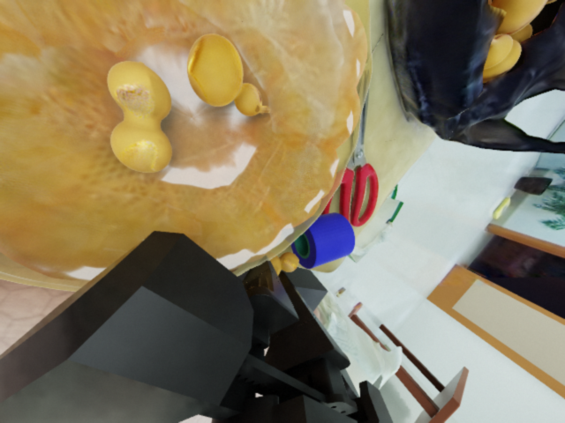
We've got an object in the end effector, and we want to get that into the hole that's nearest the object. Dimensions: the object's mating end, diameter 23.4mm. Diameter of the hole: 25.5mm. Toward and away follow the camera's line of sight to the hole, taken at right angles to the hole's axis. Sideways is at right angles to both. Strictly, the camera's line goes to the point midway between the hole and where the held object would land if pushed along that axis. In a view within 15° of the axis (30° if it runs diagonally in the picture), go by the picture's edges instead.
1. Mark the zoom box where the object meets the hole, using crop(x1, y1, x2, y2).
crop(250, 210, 350, 310)
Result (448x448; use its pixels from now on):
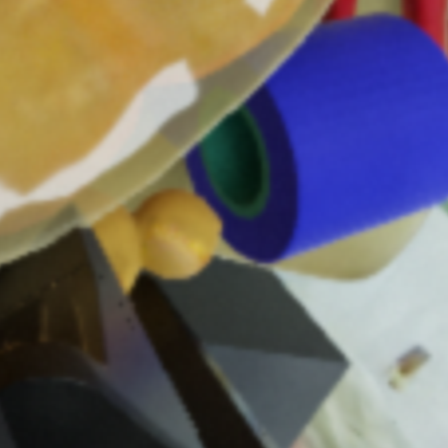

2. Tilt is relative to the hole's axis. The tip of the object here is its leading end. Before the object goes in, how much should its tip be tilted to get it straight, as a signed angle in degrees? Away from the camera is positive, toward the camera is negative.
+15.1°

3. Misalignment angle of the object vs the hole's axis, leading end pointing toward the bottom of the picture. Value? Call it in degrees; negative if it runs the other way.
+5.4

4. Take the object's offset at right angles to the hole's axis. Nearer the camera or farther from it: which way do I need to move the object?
Farther from it.

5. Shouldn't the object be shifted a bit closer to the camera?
No

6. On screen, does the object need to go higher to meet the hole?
Yes

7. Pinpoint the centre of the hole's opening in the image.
(230, 152)

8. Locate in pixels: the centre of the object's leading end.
(220, 223)

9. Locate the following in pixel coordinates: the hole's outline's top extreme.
(214, 100)

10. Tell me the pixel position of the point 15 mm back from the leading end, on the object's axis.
(153, 236)

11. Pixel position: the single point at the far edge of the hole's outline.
(207, 161)

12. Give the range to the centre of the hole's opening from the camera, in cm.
17.9 cm

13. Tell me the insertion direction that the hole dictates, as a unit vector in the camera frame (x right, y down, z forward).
[0.90, -0.15, 0.42]

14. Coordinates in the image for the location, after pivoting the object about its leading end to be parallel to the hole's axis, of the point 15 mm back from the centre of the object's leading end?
(159, 242)

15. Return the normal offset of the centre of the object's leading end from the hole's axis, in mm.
15.1
